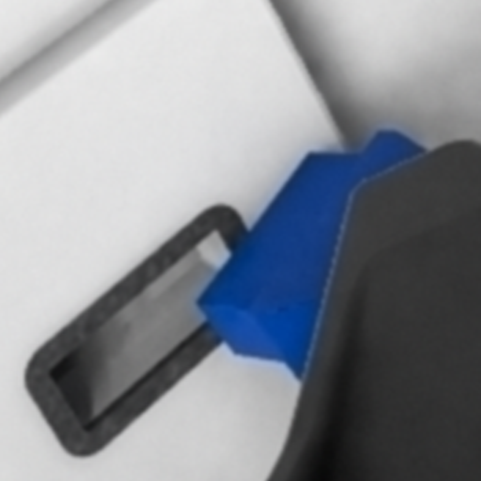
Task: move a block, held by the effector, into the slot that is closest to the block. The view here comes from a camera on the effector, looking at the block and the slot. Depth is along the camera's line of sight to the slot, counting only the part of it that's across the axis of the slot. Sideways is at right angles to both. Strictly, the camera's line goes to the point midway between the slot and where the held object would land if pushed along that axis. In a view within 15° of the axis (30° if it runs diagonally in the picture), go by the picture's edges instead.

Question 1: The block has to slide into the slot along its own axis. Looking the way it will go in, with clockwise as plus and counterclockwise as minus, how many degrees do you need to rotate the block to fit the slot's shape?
+5°
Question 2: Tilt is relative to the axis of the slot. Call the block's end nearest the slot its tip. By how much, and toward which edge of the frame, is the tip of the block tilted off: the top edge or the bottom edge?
15° toward the bottom edge
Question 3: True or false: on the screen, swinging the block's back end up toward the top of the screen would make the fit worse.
True
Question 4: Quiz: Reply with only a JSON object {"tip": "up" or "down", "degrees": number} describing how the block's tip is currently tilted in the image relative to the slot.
{"tip": "down", "degrees": 15}
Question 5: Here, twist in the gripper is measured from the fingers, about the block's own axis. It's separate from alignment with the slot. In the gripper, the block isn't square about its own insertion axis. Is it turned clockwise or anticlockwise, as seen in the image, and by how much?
clockwise, 9°
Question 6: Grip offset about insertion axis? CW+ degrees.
+9°
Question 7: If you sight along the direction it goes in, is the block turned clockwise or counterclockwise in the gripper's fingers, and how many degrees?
Clockwise, 9 degrees
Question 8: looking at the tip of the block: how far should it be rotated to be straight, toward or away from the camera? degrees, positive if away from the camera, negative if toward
+2°
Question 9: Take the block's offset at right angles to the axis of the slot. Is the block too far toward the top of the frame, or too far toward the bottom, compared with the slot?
Too far toward the top
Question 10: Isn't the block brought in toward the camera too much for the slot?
No
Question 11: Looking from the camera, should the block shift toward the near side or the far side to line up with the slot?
Near side
